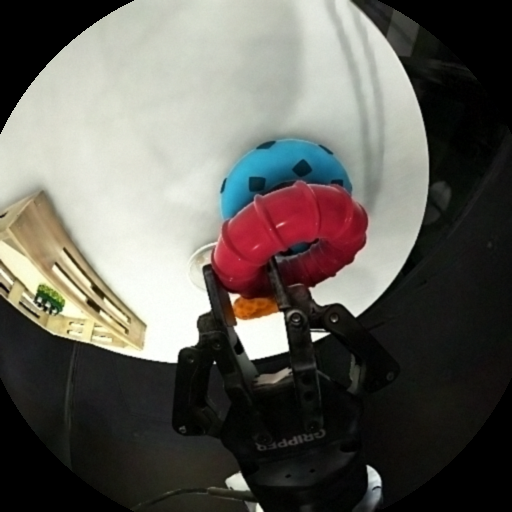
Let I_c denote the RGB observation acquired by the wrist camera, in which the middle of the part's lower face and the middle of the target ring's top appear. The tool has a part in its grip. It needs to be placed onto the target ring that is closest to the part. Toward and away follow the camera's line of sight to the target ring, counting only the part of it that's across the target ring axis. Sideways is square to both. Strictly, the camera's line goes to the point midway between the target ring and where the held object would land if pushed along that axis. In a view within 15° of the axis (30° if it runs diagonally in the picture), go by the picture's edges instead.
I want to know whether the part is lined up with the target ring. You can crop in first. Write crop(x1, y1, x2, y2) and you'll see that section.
crop(160, 60, 380, 280)
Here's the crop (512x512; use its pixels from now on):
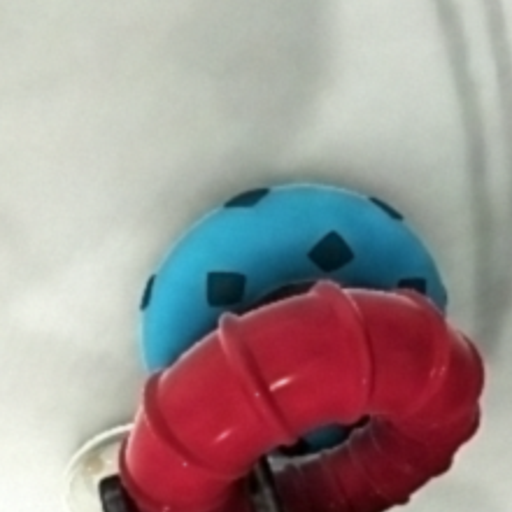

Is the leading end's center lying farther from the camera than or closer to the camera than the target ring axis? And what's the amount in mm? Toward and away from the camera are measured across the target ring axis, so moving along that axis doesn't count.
1.2 mm farther

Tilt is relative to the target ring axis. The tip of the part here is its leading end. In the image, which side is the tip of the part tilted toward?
Left

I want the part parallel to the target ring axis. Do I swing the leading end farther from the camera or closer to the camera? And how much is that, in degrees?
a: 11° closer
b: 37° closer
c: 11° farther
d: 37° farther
c

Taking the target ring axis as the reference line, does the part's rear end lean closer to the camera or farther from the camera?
Farther
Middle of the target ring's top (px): (311, 368)
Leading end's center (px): (293, 406)
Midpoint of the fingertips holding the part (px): (182, 465)
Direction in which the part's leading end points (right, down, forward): [-0.24, -0.82, 0.51]
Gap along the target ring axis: 11.2 mm
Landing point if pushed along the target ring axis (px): (285, 380)
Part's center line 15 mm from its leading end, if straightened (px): (306, 447)
